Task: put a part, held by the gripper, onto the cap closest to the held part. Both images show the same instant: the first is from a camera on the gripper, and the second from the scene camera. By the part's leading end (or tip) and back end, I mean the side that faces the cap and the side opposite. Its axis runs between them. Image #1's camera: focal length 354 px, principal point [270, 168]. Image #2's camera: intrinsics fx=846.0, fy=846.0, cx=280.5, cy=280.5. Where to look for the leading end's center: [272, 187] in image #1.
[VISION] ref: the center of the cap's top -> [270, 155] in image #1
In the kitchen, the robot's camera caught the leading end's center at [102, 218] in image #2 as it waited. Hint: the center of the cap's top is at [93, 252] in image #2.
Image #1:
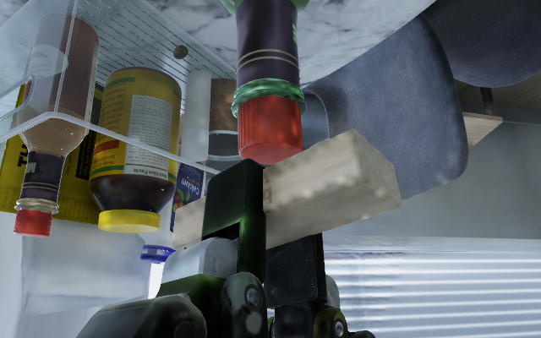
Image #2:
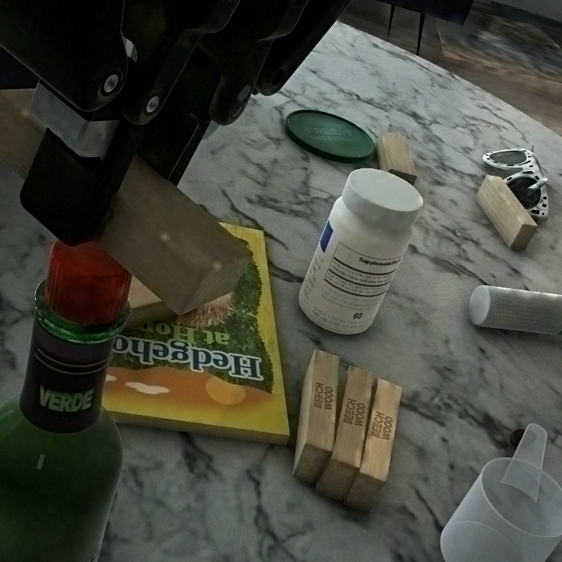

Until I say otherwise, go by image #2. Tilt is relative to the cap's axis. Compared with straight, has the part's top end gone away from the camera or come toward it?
Away
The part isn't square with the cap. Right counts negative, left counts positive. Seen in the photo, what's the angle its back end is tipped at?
-13°
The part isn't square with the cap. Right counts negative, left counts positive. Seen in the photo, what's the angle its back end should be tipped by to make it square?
13°
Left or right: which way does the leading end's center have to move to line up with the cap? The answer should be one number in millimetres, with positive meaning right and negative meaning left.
0
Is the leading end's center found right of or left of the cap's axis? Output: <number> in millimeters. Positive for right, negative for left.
0
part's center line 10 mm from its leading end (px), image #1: [272, 214]
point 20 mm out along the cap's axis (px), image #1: [271, 211]
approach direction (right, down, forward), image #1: [-0.02, -0.95, 0.32]
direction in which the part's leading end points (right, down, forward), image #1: [-0.02, -0.85, 0.52]
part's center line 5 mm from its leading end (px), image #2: [109, 203]
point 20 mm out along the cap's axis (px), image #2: [106, 191]
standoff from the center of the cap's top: 12 mm
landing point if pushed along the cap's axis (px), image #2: [95, 253]
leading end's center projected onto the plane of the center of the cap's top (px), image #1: [271, 154]
